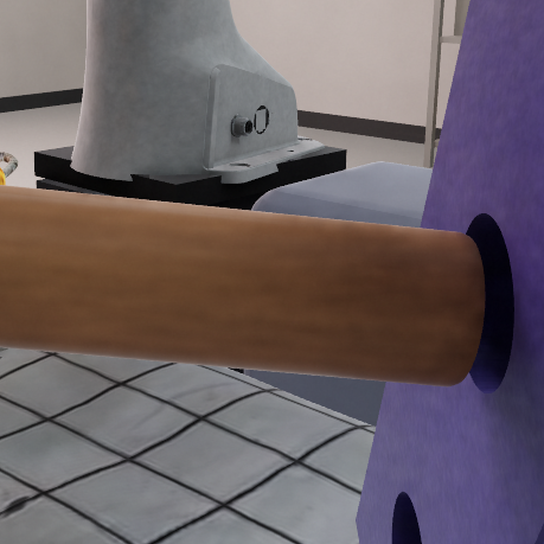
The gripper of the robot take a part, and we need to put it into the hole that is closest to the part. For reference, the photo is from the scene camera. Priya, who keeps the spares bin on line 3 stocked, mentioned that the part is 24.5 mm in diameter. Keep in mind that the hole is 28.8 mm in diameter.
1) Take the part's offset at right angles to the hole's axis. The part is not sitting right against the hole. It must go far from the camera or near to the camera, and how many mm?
Far from the camera, by 2 mm.
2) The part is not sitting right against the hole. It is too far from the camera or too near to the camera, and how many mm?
Too near to the camera, by 2 mm.
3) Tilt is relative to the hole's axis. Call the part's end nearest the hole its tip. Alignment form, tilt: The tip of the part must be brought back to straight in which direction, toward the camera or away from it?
The tip must be brought back 2.8° toward the camera.
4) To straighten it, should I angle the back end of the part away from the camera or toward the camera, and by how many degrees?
Away from the camera, 2.8 degrees
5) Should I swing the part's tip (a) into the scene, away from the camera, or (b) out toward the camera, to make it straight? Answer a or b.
b
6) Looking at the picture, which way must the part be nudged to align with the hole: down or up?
Up
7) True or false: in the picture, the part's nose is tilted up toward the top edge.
False
